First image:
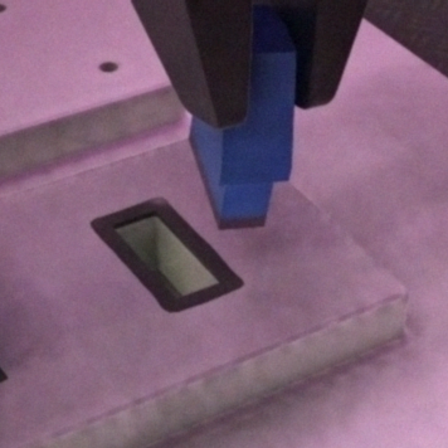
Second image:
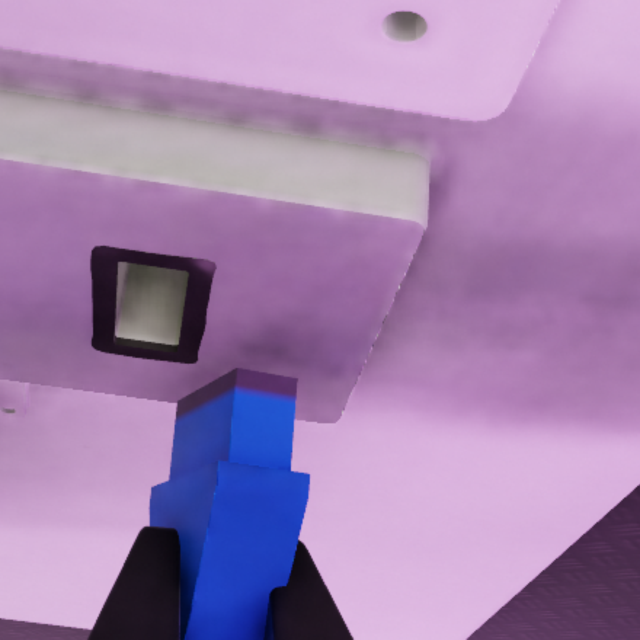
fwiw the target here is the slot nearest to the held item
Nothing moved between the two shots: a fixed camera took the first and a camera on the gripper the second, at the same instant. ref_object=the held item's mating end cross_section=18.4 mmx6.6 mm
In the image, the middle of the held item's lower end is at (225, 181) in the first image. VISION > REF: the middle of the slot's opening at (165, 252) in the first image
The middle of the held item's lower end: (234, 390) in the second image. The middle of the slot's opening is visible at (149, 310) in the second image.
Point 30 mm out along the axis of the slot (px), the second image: (105, 583)
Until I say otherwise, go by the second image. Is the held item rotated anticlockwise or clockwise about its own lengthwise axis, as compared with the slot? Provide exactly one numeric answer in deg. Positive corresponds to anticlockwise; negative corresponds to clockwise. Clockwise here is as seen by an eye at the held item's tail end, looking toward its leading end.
-16
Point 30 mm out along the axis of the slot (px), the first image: (157, 62)
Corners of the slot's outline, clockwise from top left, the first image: (110, 225), (156, 209), (223, 281), (176, 299)
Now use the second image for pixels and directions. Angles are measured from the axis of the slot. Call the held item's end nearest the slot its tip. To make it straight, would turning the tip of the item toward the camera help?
No
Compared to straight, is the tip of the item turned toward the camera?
Yes
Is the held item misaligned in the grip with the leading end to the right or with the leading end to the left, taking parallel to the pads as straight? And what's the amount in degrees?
1° right
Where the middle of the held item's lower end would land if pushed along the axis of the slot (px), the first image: (225, 229)
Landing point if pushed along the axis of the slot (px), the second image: (242, 321)
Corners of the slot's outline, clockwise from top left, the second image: (116, 260), (190, 271), (178, 353), (112, 344)
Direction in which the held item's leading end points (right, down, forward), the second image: [0.07, -0.95, 0.31]
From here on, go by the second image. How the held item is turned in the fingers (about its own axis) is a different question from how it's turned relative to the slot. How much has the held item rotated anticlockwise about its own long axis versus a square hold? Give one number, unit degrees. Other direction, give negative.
-14
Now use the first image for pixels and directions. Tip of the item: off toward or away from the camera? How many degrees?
Away, 8°
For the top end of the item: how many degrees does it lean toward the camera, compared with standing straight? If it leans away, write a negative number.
+8°
